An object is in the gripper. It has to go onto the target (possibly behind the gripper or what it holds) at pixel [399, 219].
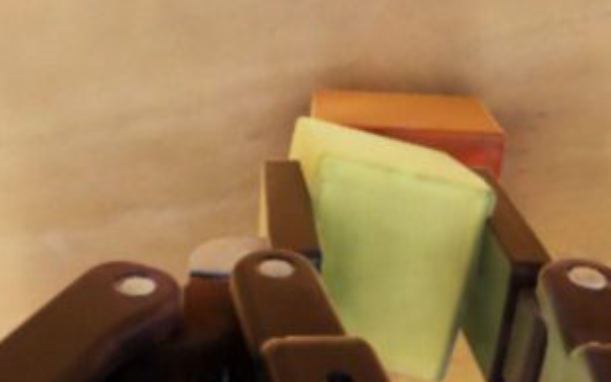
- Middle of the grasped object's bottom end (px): (353, 215)
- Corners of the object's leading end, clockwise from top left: (297, 115), (451, 147), (407, 312), (261, 281)
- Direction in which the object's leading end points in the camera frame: [0.08, -0.25, 0.97]
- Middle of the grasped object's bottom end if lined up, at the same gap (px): (402, 228)
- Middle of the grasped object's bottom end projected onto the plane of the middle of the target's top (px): (351, 206)
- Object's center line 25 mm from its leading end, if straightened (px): (364, 271)
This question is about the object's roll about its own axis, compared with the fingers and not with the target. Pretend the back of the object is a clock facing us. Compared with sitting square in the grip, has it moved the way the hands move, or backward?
It has moved the way the hands move, 8°.
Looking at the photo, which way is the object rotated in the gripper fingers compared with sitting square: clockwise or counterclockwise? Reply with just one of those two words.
clockwise
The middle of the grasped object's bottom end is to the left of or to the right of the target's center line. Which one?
Left
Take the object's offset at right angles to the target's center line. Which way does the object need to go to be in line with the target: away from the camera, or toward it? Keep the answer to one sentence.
It needs to go away from the camera.
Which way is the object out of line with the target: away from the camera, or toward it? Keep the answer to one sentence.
It is out of line toward the camera.
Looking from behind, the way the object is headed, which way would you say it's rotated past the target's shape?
Clockwise.
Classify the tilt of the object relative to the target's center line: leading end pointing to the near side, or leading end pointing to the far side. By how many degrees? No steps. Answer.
Far side, 5°
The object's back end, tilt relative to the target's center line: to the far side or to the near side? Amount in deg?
Near side, 5°
